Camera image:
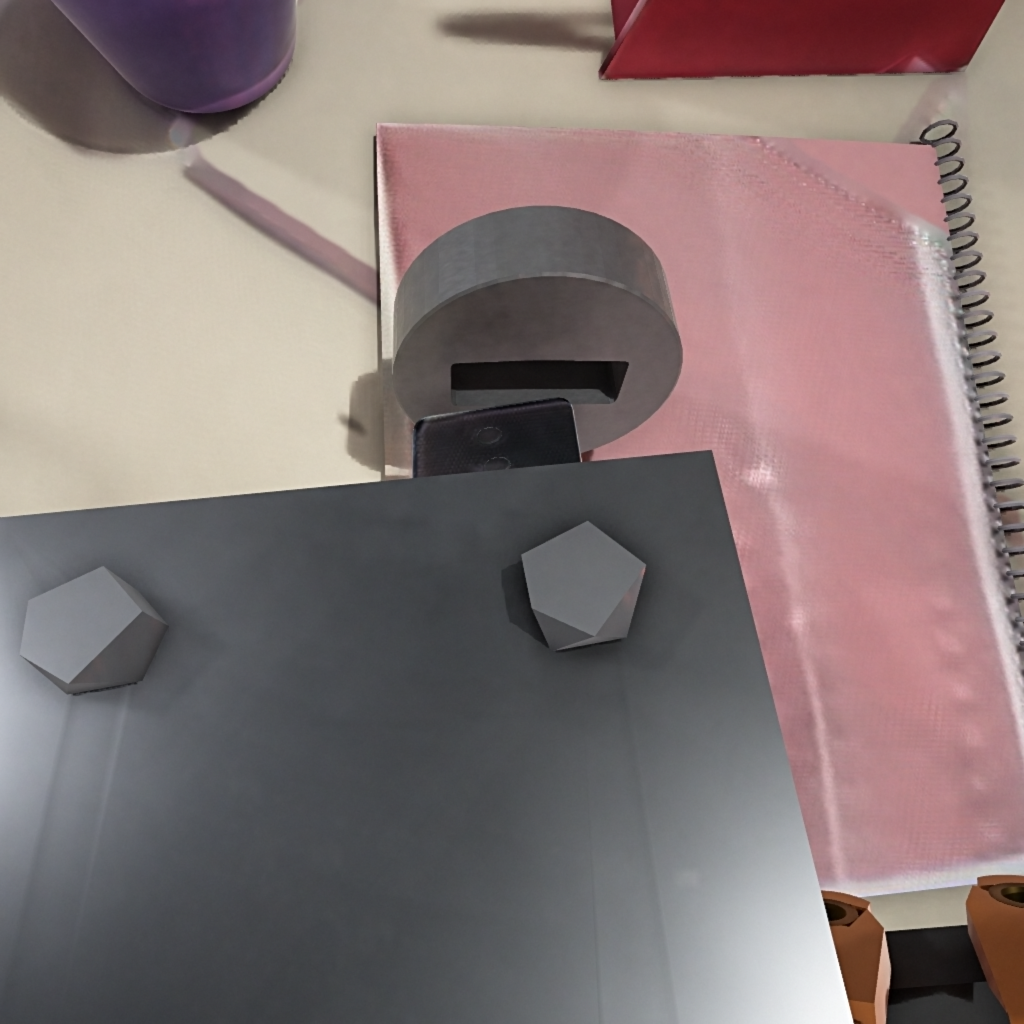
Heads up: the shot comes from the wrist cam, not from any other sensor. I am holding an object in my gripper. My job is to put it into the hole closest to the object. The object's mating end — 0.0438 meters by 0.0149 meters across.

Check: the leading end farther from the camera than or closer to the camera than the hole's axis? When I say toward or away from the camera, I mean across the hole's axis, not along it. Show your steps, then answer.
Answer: Leading end at [494, 422], hole at [537, 383]
Gap along the axis ≈ 8.3 mm
Pushed straight in, it lands at [492, 398]
Its miss has a component of 11.1 px farther from the camera
Scale that way ≈ 2.24 px/mm
Offset = 11.1 / 2.24 = 5.0 mm
Answer: Farther
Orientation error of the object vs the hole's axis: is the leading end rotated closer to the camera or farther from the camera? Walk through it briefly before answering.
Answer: If it were straight, the object would be seen about 54° from end-on
It's seen about 48° from end-on
Its back end leans 54 - 48 = 6° closer to the camera, so its leading end points farther from the camera
Answer: Farther
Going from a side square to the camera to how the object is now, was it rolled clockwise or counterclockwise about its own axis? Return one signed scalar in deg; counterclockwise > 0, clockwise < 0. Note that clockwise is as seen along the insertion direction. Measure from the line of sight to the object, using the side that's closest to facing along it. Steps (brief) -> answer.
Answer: Across its leading end, its midline runs from [422, 433] to [567, 411]
Square to the camera, that would run from [420, 427] to [567, 417]
So it's rolled about 6° counterclockwise
Answer: 6
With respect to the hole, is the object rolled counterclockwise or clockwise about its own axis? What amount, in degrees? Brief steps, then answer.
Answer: Across its leading end, its midline runs from [422, 433] to [567, 411]
Matched to the hole, that would run from [420, 423] to [567, 421]
So it's rolled about 11° counterclockwise
Answer: 11° counterclockwise
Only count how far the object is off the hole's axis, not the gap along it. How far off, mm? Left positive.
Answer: 12.9 mm
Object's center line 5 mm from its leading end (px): [495, 436]
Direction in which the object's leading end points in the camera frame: [-0.07, -0.81, 0.58]
